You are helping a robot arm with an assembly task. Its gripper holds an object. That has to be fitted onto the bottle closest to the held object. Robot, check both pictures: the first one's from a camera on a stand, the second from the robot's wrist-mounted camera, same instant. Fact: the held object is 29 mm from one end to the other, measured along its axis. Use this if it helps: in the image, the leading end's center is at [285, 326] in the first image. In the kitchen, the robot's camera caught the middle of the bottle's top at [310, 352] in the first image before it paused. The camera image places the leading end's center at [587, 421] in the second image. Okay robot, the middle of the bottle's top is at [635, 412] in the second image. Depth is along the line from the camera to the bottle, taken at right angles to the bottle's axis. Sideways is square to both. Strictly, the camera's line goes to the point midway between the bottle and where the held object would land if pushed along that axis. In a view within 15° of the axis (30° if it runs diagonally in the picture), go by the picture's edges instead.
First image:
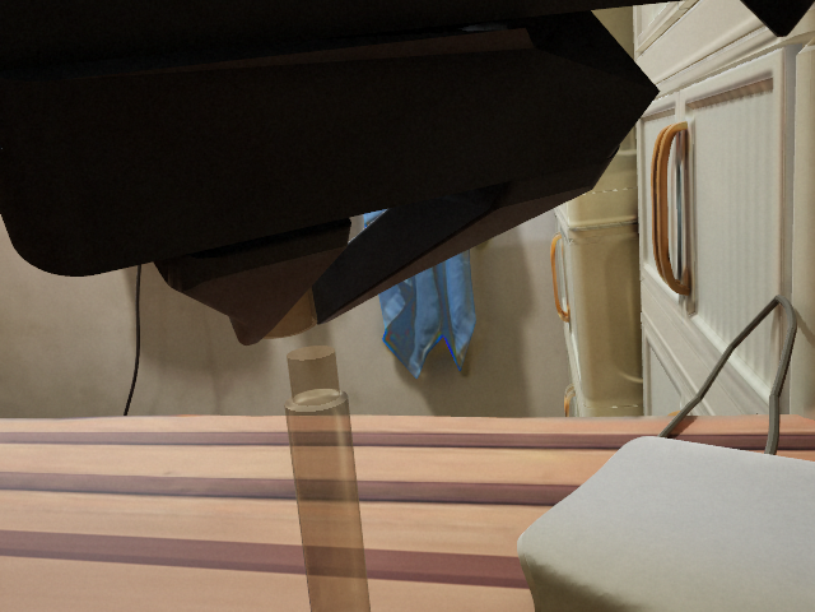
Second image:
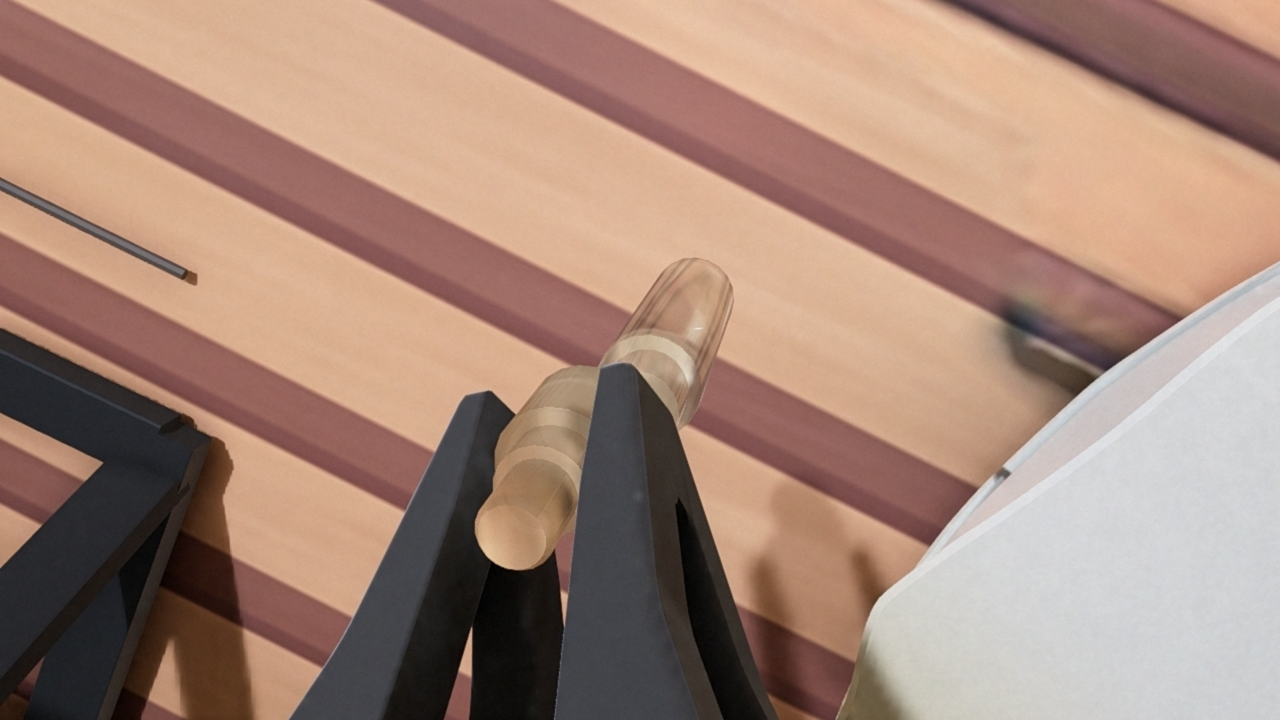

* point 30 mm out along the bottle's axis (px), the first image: [293, 214]
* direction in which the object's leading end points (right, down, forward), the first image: [0.13, 0.94, 0.32]
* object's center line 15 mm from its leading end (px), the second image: [551, 476]
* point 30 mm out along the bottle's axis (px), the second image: [588, 502]
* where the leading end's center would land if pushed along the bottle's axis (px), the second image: [597, 406]
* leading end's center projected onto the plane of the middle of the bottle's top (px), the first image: [289, 355]
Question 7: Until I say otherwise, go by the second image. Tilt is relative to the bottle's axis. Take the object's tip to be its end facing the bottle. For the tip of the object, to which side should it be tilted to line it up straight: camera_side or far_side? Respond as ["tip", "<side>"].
["tip", "far_side"]
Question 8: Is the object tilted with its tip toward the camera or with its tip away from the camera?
It's tilted 6° with its tip toward the camera.
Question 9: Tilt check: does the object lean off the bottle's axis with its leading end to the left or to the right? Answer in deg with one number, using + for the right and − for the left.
1
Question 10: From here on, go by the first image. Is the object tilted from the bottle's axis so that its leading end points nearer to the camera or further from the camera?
further
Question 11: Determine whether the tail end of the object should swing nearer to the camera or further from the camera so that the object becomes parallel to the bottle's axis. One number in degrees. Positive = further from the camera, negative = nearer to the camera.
5
